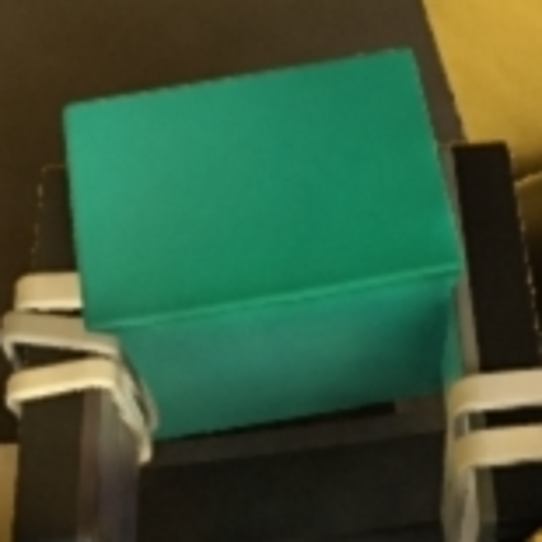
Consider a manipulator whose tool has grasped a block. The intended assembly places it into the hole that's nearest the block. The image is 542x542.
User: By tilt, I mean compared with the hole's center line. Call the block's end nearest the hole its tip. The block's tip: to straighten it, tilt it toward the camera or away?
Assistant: Toward, by 15°.
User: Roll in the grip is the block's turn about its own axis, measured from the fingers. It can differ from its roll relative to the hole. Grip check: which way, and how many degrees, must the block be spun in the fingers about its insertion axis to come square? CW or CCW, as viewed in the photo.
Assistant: CW 6°
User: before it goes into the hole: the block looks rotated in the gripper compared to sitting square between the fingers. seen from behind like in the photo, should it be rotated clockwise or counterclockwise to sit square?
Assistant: clockwise
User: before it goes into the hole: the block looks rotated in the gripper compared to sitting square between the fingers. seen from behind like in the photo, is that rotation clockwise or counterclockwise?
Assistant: counterclockwise
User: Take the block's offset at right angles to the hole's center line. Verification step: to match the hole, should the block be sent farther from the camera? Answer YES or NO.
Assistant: YES
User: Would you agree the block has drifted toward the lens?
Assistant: Yes
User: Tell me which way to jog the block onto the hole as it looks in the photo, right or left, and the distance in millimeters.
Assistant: Left, 2.3 millimeters
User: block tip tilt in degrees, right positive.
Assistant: 3
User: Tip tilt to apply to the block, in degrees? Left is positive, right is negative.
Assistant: +3°
